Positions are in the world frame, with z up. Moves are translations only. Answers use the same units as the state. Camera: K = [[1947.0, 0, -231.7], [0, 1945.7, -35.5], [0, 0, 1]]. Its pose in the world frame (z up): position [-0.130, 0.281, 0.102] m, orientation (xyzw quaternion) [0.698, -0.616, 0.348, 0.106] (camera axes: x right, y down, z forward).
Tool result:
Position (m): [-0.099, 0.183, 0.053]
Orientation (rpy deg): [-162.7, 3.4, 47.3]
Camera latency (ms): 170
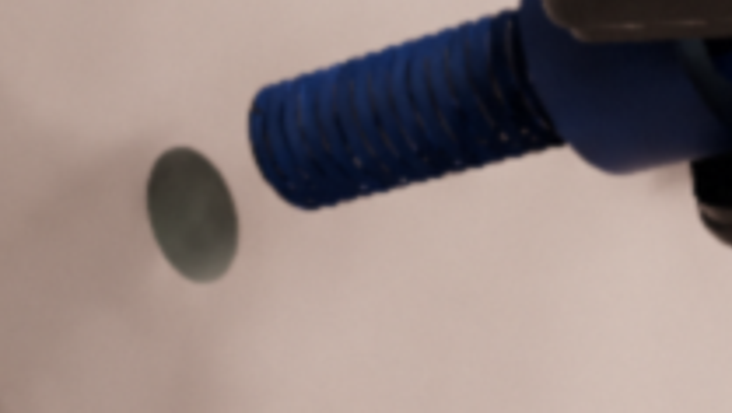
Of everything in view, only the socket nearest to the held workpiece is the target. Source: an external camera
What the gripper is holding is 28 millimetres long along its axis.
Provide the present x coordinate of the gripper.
-0.099 m
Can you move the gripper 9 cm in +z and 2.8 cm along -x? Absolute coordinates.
[-0.127, 0.183, 0.143]
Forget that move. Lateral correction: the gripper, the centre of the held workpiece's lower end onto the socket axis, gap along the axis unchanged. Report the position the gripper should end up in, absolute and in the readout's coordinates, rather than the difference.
[-0.101, 0.182, 0.053]
